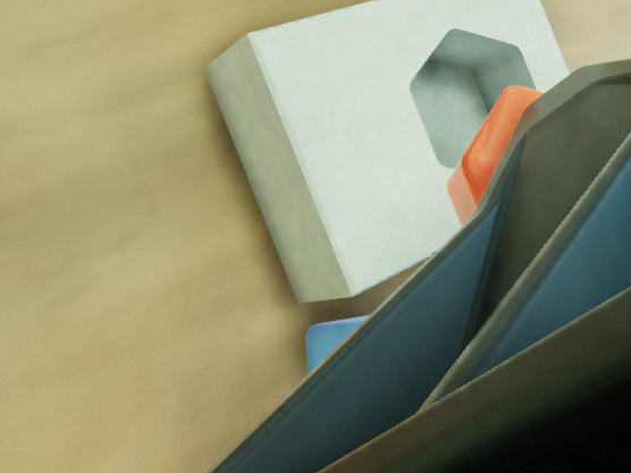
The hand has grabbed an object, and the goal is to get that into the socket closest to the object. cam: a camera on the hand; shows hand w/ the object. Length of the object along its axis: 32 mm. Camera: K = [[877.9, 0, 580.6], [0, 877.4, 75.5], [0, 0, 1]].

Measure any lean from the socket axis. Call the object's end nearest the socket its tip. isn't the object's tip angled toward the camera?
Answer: yes
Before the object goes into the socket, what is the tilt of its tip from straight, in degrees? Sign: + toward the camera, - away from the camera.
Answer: +4°
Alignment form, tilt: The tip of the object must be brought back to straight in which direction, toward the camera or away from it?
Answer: The tip must be brought back 4° away from the camera.
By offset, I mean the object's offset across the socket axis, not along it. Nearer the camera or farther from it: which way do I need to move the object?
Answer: Farther from it.
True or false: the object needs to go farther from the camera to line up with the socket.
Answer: True
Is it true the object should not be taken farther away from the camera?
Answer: No
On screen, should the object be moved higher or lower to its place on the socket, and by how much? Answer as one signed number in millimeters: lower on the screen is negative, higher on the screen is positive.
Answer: +15 mm
